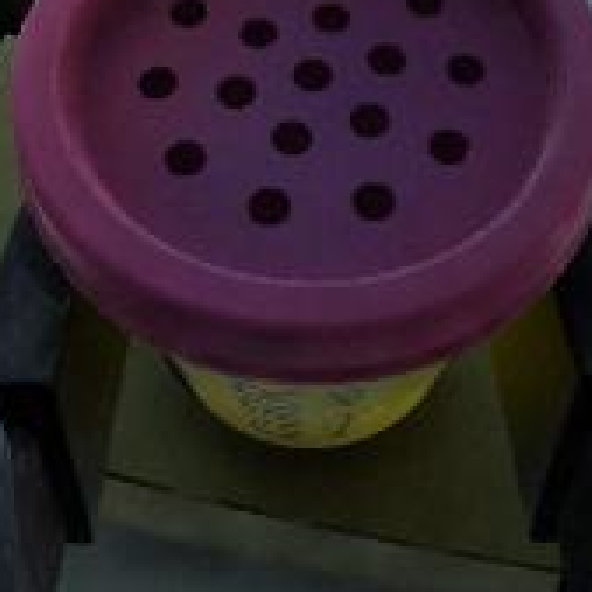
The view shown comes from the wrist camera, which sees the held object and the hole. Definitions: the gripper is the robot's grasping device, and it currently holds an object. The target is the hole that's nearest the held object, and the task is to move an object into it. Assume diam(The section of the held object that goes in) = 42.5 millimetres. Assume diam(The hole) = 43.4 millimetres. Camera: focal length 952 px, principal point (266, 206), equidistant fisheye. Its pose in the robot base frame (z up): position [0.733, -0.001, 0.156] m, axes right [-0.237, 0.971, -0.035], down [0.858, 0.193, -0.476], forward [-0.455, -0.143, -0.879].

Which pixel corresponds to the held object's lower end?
(310, 312)

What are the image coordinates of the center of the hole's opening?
(308, 280)

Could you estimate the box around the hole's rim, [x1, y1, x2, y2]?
[146, 141, 470, 439]

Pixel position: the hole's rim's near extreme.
(305, 439)

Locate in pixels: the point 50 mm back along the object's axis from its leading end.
(312, 81)

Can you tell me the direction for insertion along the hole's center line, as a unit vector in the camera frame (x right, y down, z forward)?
[0.03, 0.48, 0.88]

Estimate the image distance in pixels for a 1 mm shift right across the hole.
7.5

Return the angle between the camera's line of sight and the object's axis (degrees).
23°

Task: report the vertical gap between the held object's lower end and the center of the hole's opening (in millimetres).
0.5 mm

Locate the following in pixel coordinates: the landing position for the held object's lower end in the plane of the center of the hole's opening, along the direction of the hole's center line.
(310, 314)

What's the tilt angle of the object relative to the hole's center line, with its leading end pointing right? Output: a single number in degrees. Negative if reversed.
0

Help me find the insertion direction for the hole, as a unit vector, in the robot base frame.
[0.00, 0.00, -1.00]

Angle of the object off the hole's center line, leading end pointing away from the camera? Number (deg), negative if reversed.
-1

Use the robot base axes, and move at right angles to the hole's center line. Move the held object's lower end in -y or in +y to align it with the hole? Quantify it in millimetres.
-y, 1.4 mm

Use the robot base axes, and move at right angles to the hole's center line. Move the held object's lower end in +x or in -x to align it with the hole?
-x

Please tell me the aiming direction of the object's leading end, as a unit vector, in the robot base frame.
[0.01, 0.01, -1.00]

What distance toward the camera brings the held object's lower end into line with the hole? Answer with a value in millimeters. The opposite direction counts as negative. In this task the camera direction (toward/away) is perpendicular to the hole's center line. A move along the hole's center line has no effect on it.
-4.9

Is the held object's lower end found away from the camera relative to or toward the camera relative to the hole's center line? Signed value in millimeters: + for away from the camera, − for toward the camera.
-4.9
